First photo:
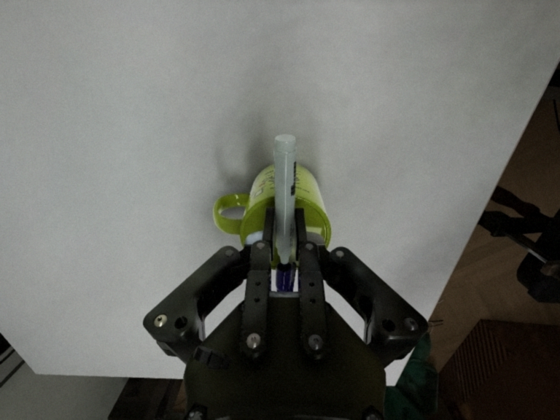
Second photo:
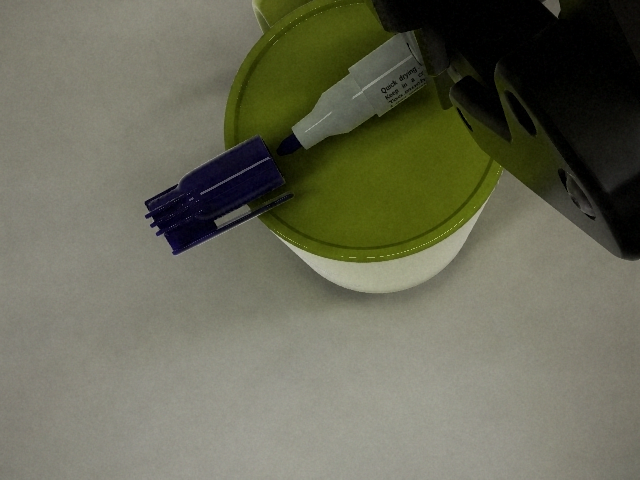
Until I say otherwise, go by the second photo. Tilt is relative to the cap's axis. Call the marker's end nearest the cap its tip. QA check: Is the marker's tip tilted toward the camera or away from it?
The tip is tilted 8° away from the camera.
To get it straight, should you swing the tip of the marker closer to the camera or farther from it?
closer
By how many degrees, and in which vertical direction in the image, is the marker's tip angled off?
7° down
